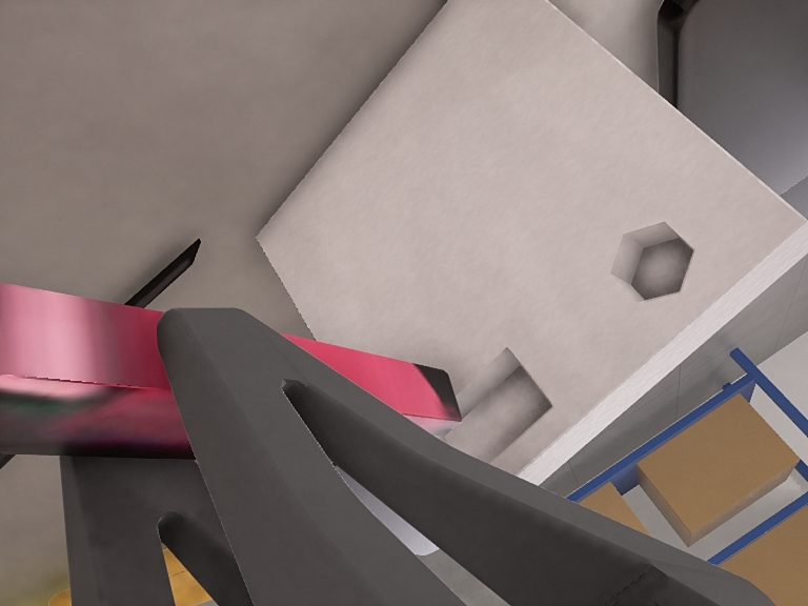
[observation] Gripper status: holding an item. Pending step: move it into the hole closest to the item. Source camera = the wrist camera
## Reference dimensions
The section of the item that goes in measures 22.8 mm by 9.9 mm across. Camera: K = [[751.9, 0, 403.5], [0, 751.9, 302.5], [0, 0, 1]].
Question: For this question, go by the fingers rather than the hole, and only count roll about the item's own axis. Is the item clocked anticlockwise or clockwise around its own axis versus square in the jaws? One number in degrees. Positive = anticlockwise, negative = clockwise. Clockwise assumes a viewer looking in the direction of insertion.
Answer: -19
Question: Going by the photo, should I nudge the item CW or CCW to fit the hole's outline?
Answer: Nudge it 18° CCW.
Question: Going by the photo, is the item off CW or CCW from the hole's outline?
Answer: It's off 18° CW.
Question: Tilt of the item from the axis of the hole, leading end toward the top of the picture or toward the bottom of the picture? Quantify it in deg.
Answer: 0 deg
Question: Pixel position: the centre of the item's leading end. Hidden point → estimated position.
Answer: (411,419)
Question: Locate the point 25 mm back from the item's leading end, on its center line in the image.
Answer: (321,410)
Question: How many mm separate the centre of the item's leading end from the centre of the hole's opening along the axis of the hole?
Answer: 18 mm
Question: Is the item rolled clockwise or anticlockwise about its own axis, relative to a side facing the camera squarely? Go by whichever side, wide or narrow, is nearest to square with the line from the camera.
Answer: Anticlockwise
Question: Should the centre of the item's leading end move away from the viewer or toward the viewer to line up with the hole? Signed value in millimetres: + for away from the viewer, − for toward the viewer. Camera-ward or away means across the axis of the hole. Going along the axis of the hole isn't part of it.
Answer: -4
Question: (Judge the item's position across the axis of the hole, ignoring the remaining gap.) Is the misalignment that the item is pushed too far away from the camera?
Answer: Yes
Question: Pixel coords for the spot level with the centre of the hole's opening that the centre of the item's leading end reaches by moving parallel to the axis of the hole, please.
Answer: (462,423)
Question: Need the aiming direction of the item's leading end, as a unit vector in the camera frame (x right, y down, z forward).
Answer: [0.58, 0.18, 0.79]
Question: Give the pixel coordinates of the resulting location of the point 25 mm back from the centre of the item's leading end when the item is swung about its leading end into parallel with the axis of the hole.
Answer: (320,410)
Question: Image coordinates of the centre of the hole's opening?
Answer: (480,421)
